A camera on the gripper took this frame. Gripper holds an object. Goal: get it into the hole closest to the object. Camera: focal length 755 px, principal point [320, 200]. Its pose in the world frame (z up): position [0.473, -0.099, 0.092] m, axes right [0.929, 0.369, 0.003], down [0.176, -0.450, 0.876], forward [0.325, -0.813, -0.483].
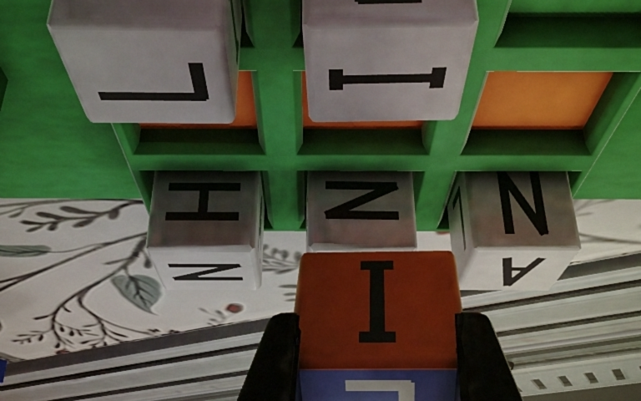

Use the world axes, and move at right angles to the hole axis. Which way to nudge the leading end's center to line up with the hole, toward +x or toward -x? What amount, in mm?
+x, 2.1 mm
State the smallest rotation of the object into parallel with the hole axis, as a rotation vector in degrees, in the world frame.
[23, 13, 0]
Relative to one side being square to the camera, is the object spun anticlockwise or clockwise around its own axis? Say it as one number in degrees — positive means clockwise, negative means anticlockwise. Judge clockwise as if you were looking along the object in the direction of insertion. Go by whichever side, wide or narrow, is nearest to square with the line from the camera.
-1
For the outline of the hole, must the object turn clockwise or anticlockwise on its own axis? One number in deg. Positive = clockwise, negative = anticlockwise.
5
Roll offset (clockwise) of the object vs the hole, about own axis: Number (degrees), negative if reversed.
-5
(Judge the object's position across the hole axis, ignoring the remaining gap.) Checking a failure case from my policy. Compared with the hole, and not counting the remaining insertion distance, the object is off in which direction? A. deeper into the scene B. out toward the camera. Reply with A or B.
B
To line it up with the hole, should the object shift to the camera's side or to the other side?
the other side
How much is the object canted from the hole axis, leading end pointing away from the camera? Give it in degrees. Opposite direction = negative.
26
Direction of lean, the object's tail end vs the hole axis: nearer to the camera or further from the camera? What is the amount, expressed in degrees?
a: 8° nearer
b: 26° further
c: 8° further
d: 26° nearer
d
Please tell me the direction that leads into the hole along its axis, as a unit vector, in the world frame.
[0.00, 0.00, -1.00]
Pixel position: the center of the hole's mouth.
[366, 117]
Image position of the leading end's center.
[378, 303]
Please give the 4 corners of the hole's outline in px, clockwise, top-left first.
[294, 72], [447, 72], [427, 154], [297, 154]
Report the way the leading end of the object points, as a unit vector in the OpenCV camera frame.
[0.06, -0.57, 0.82]
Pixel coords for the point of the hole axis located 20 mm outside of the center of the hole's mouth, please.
[370, 224]
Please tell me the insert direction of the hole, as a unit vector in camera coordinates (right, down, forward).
[0.00, -0.88, 0.48]
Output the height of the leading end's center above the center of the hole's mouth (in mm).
35.3 mm
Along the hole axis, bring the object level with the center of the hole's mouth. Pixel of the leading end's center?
[369, 95]
